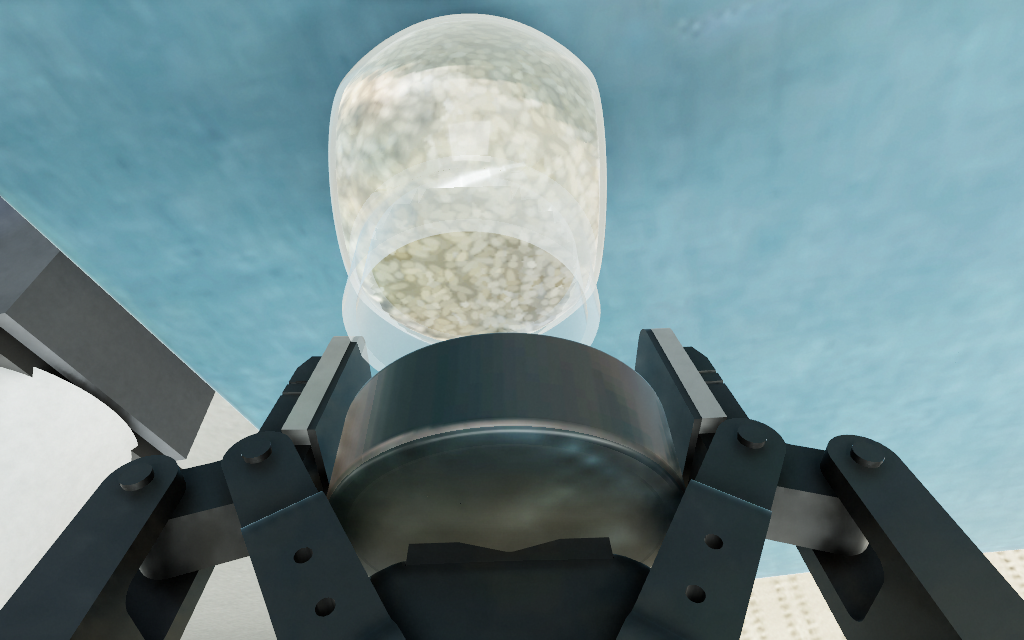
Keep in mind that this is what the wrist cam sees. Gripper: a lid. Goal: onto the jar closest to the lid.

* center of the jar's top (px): (472, 325)
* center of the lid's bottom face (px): (506, 446)
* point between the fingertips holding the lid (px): (503, 356)
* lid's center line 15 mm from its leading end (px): (507, 513)
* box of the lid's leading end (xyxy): [345, 330, 666, 524]
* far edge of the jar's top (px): (475, 400)
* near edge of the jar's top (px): (469, 217)
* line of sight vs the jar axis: 46 degrees
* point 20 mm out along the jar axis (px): (471, 393)
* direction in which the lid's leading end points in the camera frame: [-0.02, -0.66, 0.75]
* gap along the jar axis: 29.4 mm
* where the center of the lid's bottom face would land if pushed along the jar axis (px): (503, 341)
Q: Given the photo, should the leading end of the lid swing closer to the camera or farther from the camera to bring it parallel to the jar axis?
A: closer
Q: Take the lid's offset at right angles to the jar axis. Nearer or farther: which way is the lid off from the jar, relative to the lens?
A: Farther
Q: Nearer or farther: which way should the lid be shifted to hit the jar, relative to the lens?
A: Nearer
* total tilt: 4 degrees
